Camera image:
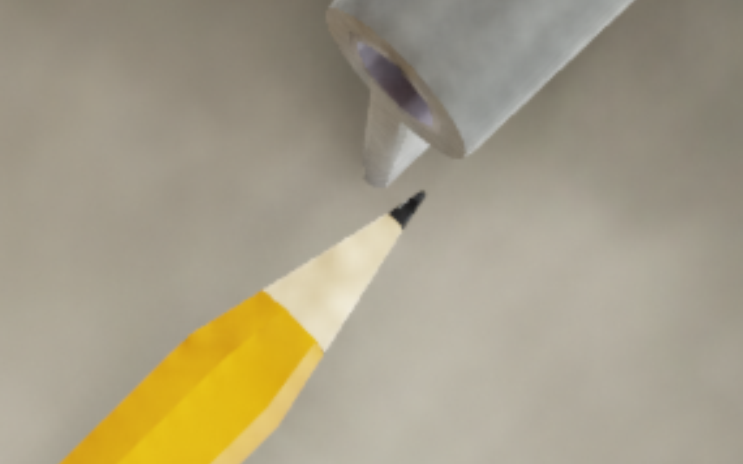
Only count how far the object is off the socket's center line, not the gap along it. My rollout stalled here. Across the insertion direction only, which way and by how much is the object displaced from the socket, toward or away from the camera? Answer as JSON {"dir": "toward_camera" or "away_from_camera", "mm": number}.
{"dir": "toward_camera", "mm": 7.3}

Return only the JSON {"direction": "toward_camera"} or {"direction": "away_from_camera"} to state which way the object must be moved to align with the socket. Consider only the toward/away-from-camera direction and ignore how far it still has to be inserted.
{"direction": "away_from_camera"}

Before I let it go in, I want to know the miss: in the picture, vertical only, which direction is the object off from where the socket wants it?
Down
